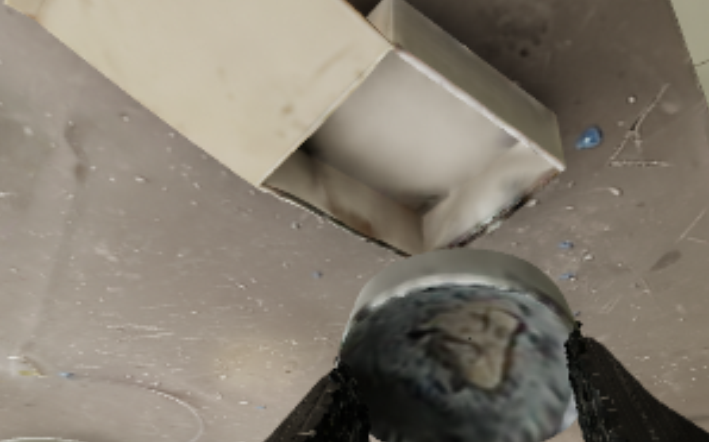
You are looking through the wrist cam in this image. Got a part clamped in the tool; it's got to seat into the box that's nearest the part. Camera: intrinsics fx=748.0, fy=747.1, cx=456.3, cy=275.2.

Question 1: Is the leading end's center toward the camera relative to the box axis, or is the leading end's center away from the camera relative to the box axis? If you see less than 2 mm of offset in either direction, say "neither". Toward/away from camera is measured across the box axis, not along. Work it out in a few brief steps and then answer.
Leading end at [465, 335], box at [410, 175]
Gap along the axis ≈ 39.5 mm
Pushed straight in, it lands at [455, 196]
Its miss has a component of 22.5 px away from the camera
Scale that way ≈ 2.83 px/mm
Offset = 22.5 / 2.83 = 8.0 mm
Answer: away
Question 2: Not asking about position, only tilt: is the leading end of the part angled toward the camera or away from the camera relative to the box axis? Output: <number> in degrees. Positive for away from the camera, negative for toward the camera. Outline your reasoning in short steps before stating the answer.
If it were straight, the part would be seen about 59° from end-on
It's seen about 41° from end-on
Its back end leans 59 - 41 = 18° toward the camera, so its leading end points away from the camera
Answer: 18
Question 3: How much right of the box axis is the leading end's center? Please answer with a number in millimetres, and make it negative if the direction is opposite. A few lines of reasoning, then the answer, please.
Leading end at [465, 335], box at [410, 175]
Gap along the axis ≈ 39.5 mm
Pushed straight in, it lands at [455, 196]
Its miss has a component of 44.5 px right
Scale that way ≈ 4.18 px/mm
Offset = 44.5 / 4.18 = 10.6 mm
Answer: 10.6
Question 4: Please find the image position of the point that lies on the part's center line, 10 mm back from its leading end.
[466, 367]
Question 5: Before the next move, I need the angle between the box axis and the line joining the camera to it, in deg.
47 deg
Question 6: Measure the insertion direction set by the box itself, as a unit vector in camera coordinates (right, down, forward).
[-0.05, -0.81, 0.58]
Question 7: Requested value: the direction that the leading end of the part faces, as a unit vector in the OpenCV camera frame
[-0.02, -0.59, 0.81]
